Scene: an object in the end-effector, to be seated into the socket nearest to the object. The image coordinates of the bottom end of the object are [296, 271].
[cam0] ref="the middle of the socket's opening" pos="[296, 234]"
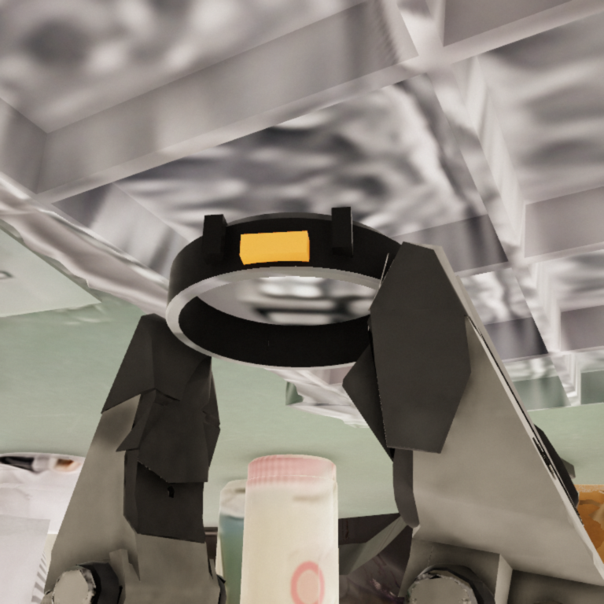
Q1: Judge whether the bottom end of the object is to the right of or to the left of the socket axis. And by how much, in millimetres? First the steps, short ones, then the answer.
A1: Leading end at [296, 271], socket at [296, 234]
Gap along the axis ≈ 4.2 mm
Pushed straight in, it lands at [297, 252]
Its miss has a component of 1.2 px to the right
Scale that way ≈ 5.28 px/mm
Offset = 1.2 / 5.28 = 0.2 mm
Final answer: 0.2 mm right
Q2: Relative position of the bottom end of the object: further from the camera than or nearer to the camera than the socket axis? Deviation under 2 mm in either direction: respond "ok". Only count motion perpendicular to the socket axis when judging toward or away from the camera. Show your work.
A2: Leading end at [296, 271], socket at [296, 234]
Gap along the axis ≈ 4.2 mm
Pushed straight in, it lands at [297, 252]
Its miss has a component of 18.1 px further from the camera
Scale that way ≈ 2.7 px/mm
Offset = 18.1 / 2.7 = 6.7 mm
Final answer: further
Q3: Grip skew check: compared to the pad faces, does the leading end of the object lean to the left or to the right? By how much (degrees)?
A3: 1° left
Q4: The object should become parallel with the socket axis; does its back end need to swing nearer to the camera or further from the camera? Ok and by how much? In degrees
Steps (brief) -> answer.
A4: If it were straight, the object would be seen about 62° from end-on
It's seen about 62° from end-on
Its back end leans 62 - 62 = 0°
Final answer: 0°
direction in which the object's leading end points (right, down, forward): [0.01, -0.91, 0.42]
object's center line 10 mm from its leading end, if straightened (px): [295, 319]
